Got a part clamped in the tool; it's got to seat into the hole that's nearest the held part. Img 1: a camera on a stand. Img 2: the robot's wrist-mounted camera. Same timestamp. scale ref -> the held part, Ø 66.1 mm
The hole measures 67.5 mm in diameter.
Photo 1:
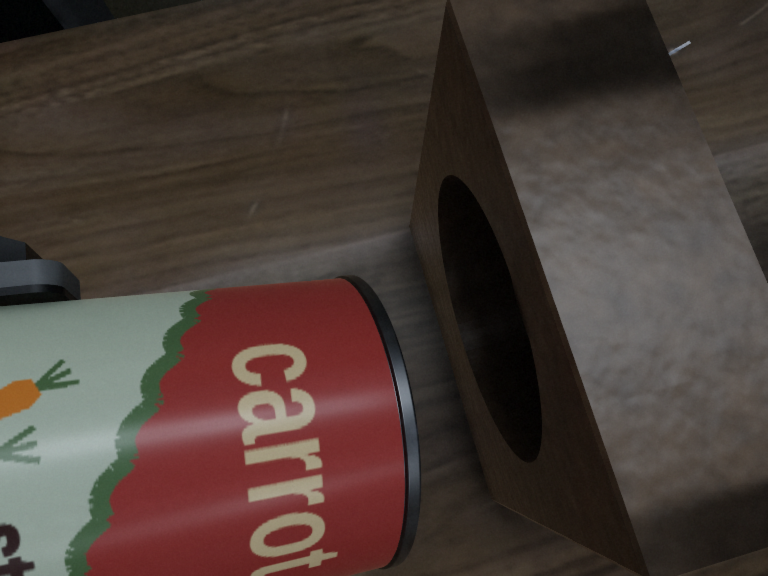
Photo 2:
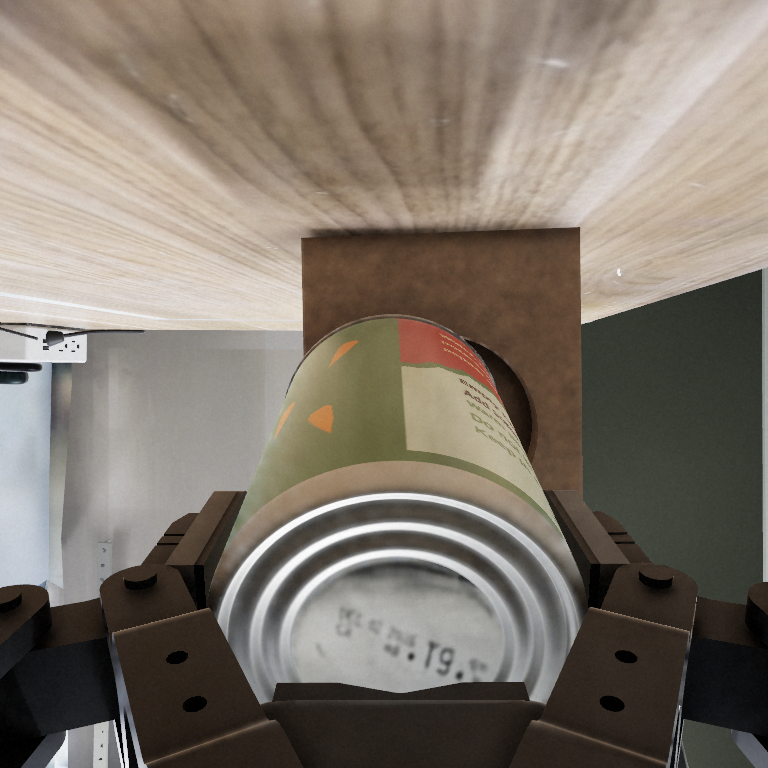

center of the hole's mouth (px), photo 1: (481, 317)
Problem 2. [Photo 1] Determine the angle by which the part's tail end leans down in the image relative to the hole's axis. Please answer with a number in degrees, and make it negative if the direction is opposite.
-7
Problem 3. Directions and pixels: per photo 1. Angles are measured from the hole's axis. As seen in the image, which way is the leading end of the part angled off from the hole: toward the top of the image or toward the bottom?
bottom
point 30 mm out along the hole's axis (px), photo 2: (438, 438)
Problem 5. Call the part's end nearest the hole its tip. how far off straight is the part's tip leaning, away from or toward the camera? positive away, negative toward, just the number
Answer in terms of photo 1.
+17°
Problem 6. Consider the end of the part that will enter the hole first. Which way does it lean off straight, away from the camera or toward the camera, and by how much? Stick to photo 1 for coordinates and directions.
Away from the camera, 17°
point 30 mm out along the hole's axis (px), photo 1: (357, 351)
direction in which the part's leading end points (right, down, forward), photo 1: [0.93, -0.08, 0.35]
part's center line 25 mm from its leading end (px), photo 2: (392, 454)
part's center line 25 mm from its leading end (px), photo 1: (256, 433)
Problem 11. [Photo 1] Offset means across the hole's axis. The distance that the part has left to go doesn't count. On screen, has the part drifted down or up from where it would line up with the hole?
Down
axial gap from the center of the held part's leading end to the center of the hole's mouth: 32 mm
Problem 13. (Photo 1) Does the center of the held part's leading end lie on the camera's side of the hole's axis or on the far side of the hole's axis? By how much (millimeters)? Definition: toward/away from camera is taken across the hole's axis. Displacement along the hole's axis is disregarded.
5 mm to the far side
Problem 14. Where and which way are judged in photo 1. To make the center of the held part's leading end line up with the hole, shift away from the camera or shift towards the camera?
towards
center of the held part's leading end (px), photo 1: (363, 415)
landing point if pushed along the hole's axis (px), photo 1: (495, 378)
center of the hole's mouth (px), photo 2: (440, 429)
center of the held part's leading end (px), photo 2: (392, 419)
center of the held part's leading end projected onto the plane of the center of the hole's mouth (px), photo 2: (400, 412)
